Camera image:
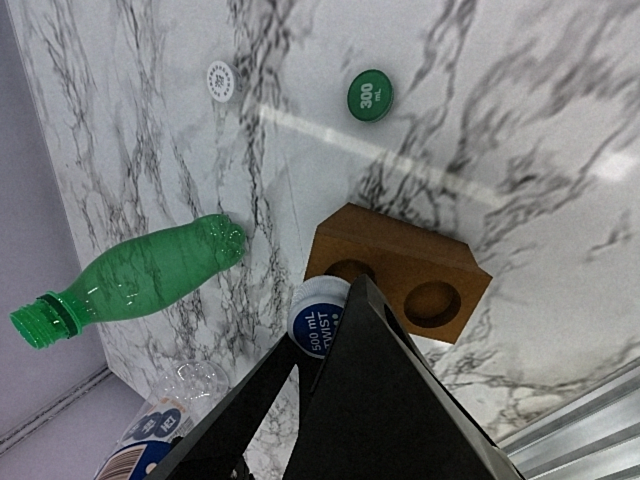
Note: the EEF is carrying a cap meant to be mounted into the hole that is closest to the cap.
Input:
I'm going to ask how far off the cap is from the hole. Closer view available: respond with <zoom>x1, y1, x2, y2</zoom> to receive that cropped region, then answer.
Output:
<zoom>250, 180, 420, 350</zoom>
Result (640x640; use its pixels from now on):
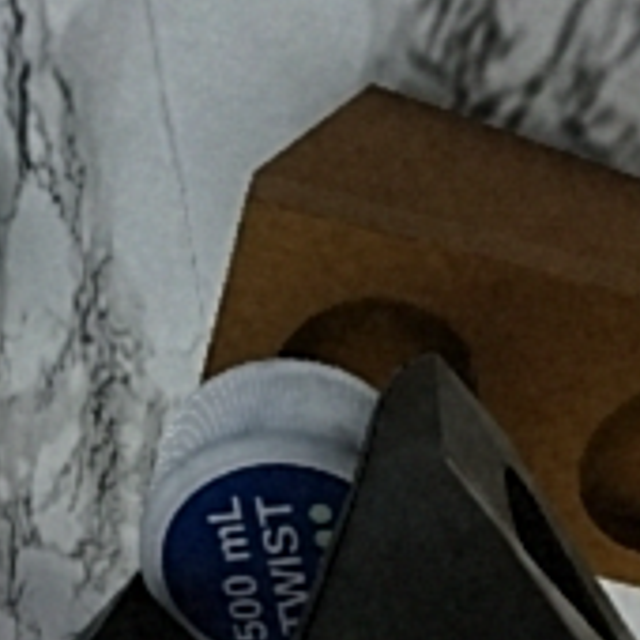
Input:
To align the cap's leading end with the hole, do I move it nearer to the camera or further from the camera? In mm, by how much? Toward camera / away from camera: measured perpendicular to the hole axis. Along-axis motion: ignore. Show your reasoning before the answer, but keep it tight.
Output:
Leading end at [287, 474], hole at [373, 394]
Gap along the axis ≈ 30.4 mm
Pushed straight in, it lands at [295, 353]
Its miss has a component of 41.7 px nearer to the camera
Scale that way ≈ 5.84 px/mm
Offset = 41.7 / 5.84 = 7.1 mm
=> Further, 7.1 mm
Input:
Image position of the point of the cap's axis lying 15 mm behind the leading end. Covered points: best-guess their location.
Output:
[282, 564]
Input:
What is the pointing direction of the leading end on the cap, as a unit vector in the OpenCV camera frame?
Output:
[0.06, -0.33, 0.94]
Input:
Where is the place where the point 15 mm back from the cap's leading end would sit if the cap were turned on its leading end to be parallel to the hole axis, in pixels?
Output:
[281, 563]
